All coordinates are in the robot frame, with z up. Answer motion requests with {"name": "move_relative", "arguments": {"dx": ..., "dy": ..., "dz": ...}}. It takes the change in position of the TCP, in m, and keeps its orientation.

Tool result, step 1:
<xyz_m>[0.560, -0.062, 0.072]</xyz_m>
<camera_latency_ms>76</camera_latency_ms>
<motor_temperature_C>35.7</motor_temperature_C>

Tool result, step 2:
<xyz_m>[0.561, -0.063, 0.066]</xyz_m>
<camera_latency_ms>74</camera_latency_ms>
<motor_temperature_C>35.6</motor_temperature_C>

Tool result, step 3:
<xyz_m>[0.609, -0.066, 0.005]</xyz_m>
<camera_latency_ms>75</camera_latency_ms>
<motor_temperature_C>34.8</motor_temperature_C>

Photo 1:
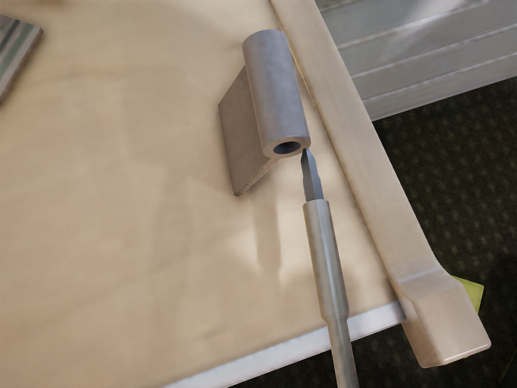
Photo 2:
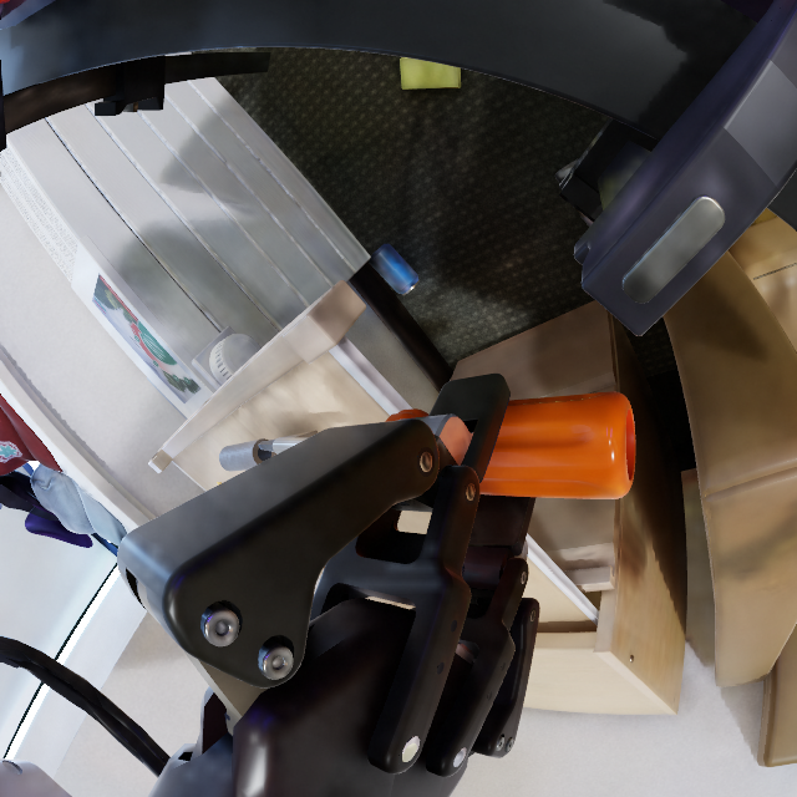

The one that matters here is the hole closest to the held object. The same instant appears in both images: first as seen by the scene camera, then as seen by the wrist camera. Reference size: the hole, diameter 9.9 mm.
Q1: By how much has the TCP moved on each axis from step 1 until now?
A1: [0.049, -0.004, -0.067]
